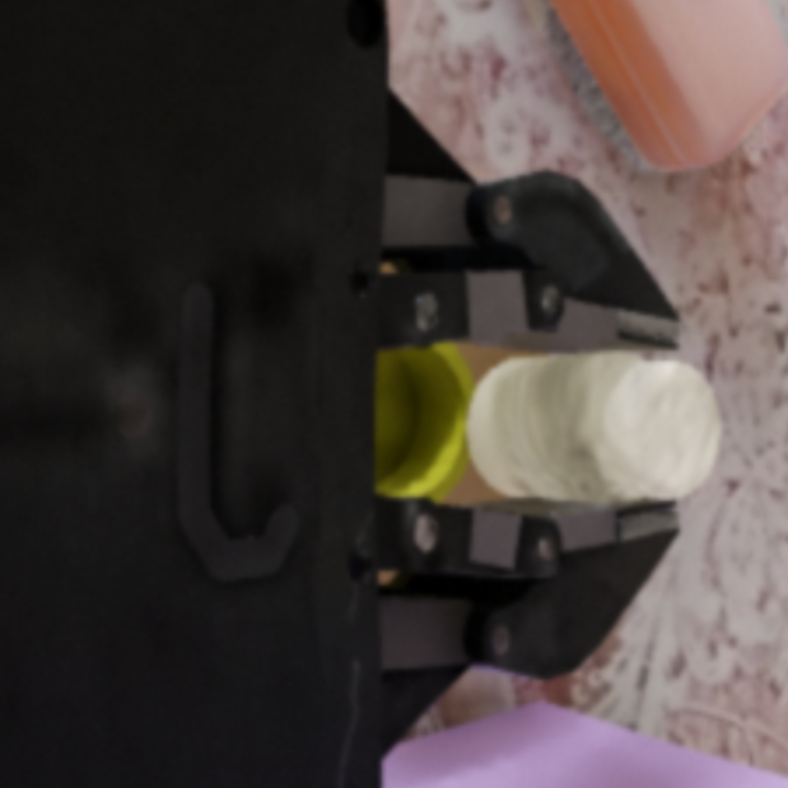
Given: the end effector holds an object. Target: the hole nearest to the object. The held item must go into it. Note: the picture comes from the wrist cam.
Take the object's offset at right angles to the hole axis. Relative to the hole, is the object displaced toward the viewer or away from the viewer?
Away from the viewer
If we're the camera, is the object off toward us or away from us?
away from us
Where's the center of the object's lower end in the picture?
[518, 427]
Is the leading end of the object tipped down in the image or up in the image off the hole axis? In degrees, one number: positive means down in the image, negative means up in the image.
4
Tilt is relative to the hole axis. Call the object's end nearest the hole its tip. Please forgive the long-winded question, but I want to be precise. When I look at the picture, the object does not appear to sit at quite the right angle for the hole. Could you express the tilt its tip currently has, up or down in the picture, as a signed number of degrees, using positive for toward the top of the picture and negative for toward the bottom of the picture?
-4°
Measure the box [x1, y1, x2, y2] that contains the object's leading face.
[462, 358, 570, 497]
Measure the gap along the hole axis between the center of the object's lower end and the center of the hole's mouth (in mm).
13.2 mm
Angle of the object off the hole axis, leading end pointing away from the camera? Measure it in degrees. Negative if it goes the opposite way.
1
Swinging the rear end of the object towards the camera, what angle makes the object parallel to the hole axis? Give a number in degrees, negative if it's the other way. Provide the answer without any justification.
-1
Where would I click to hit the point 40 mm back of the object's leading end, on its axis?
[662, 429]
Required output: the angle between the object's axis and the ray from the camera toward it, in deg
36°
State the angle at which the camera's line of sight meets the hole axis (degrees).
30°
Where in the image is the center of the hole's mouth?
[402, 420]
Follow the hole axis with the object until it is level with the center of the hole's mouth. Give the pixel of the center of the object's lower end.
[481, 422]
